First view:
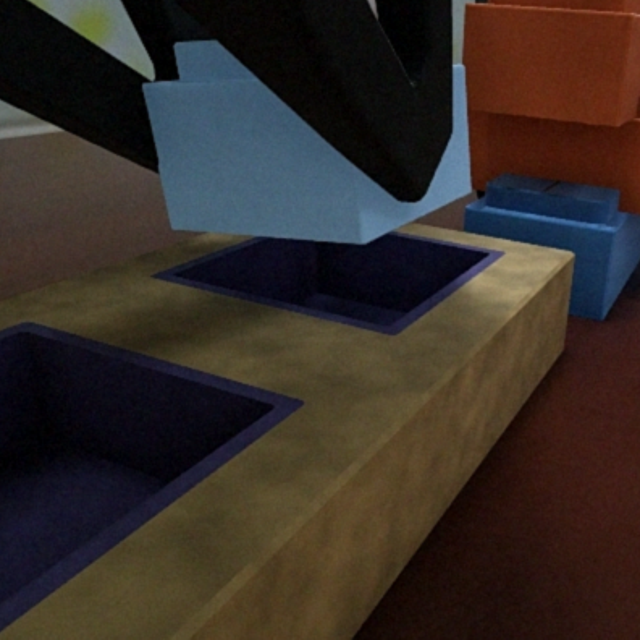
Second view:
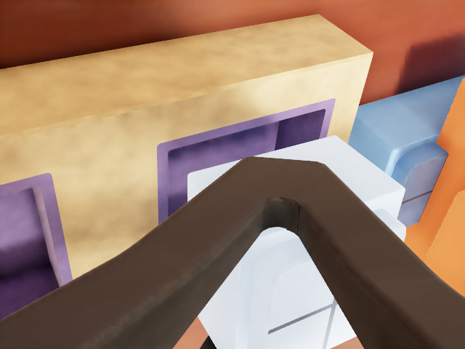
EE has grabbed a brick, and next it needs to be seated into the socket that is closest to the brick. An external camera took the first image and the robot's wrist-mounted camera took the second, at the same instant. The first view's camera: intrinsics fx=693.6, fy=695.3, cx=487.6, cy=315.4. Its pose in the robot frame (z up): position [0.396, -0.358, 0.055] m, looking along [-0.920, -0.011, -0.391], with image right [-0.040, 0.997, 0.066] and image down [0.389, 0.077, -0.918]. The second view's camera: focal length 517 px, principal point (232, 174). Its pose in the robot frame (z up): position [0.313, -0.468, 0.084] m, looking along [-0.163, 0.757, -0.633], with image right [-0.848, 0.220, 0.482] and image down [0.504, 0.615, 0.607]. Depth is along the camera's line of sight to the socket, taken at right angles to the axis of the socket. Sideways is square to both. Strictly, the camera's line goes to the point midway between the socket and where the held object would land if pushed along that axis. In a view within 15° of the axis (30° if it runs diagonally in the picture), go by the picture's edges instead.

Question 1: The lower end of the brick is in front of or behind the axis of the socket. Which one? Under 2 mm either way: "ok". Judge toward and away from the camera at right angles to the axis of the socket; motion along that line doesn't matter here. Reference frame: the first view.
ok
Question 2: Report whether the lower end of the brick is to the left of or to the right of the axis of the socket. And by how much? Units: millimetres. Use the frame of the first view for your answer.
1.8 mm left
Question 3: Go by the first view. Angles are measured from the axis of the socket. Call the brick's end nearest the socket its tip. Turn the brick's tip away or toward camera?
away
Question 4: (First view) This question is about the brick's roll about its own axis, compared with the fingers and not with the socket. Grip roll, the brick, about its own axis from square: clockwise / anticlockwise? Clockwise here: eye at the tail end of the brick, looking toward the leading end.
Clockwise
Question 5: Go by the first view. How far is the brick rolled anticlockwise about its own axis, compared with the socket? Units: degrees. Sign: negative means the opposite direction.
-1
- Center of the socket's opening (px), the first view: (345, 263)
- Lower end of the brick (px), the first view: (331, 209)
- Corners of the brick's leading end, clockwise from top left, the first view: (169, 229), (309, 185), (472, 192), (364, 245)
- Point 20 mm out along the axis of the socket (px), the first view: (343, 131)
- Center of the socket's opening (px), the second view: (244, 194)
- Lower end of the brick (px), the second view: (260, 219)
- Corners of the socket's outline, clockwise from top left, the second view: (167, 150), (326, 108), (298, 226), (168, 275)
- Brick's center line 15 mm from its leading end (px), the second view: (303, 269)
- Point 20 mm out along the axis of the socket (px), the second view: (297, 262)
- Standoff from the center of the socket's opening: 8.6 mm
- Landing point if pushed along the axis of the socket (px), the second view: (238, 192)
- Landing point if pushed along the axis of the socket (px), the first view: (333, 264)
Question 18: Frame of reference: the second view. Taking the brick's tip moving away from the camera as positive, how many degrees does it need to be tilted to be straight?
-6°
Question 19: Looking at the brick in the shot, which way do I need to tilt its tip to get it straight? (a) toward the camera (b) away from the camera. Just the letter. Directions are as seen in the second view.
a
